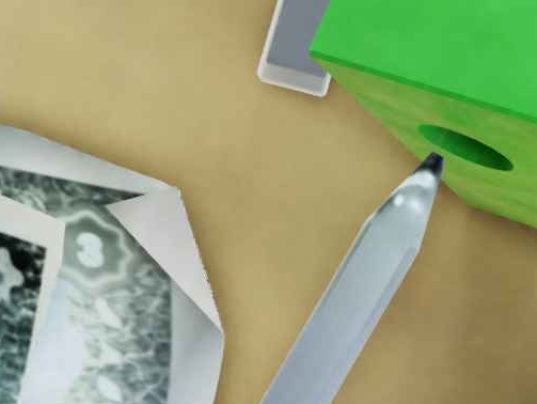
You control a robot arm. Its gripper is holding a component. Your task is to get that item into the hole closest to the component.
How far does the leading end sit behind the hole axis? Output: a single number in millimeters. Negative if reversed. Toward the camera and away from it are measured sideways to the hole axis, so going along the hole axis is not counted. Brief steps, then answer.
Leading end at (438, 155), hole at (465, 148)
Gap along the axis ≈ 2.8 mm
Pushed straight in, it lands at (447, 135)
Its miss has a component of 3.8 px toward the viewer
Scale that way ≈ 1.66 px/mm
Offset = 3.8 / 1.66 = 2.3 mm
Final answer: -2.3
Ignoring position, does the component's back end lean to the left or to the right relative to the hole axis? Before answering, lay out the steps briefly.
Leading end at (438, 155)
30 mm back along its center line: (322, 359)
If it were straight, that would be at (346, 371)
The difference has a component of 27.7 px to the left
At about 7.94 px/mm, that's 27.7 / 7.94 = 3.5 mm
Its back end leans asin(3.5 / 30) = 7° that way, so its leading end points to the right
Final answer: Left
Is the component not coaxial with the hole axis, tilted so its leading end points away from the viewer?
No
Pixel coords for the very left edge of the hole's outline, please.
(416, 126)
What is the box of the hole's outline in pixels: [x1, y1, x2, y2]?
[416, 124, 514, 170]
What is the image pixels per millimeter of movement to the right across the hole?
7.6
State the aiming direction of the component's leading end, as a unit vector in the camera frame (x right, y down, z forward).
[0.49, -0.87, 0.03]
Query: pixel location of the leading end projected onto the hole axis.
(457, 167)
